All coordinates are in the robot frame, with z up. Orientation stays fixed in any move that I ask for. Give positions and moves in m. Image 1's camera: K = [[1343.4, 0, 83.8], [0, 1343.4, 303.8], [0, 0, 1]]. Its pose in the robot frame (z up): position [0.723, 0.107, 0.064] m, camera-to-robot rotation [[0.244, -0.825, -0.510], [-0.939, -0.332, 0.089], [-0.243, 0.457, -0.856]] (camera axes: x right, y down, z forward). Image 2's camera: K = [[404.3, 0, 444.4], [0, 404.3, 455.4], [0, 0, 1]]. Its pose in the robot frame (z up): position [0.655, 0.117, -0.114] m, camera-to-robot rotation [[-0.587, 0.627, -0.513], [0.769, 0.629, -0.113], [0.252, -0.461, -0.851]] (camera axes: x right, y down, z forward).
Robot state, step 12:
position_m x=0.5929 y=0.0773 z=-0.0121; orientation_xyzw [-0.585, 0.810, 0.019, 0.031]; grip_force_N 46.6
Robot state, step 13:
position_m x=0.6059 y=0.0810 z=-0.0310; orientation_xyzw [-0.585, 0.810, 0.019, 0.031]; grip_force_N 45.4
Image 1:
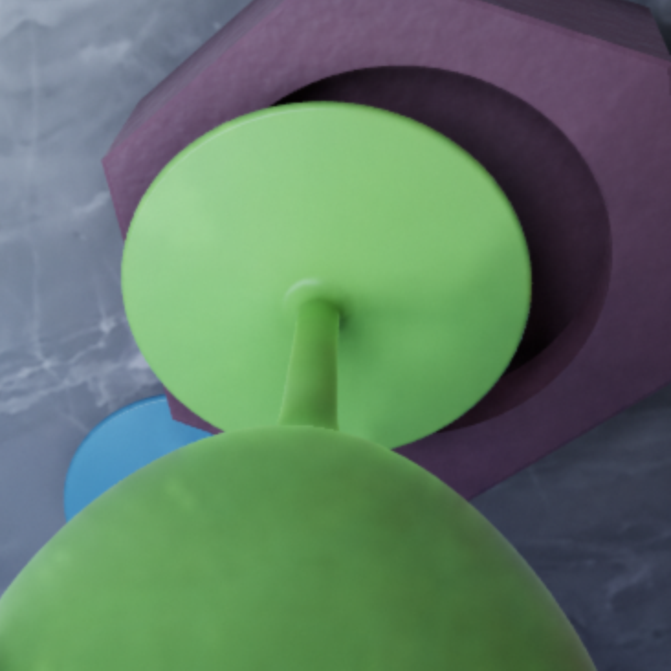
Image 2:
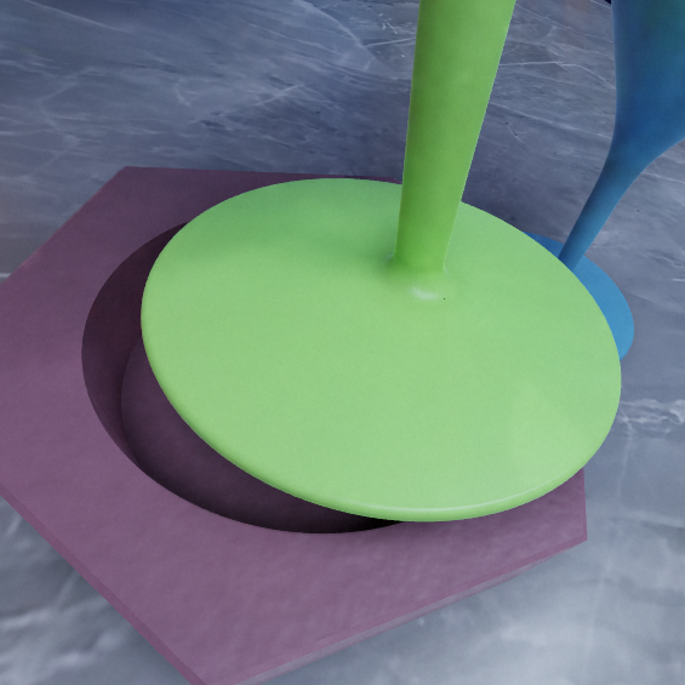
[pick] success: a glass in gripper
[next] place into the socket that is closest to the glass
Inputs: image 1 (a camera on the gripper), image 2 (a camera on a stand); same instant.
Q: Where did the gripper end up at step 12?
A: x=0.5929 y=0.0773 z=-0.0121

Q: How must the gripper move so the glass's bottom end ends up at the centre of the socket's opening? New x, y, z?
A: x=0.6102 y=0.0688 z=-0.0434
